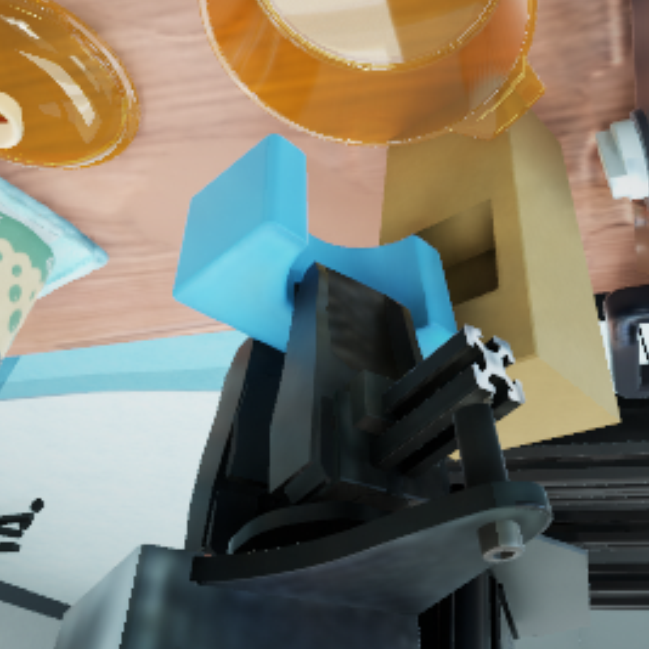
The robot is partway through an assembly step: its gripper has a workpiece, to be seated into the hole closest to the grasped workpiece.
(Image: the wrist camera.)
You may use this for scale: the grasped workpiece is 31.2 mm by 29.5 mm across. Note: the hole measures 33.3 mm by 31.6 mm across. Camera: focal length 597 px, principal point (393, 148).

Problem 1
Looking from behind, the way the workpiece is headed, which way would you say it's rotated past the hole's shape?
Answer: Counterclockwise.
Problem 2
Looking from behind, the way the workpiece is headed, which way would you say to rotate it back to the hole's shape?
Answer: Clockwise.
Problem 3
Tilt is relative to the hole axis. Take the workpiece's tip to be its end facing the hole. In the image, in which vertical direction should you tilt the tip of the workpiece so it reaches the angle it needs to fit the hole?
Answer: Down
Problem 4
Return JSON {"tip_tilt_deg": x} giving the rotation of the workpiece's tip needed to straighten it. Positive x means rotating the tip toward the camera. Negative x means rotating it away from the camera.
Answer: {"tip_tilt_deg": 3}
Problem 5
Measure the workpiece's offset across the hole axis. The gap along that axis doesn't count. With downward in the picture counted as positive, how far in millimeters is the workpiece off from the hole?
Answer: +20 mm
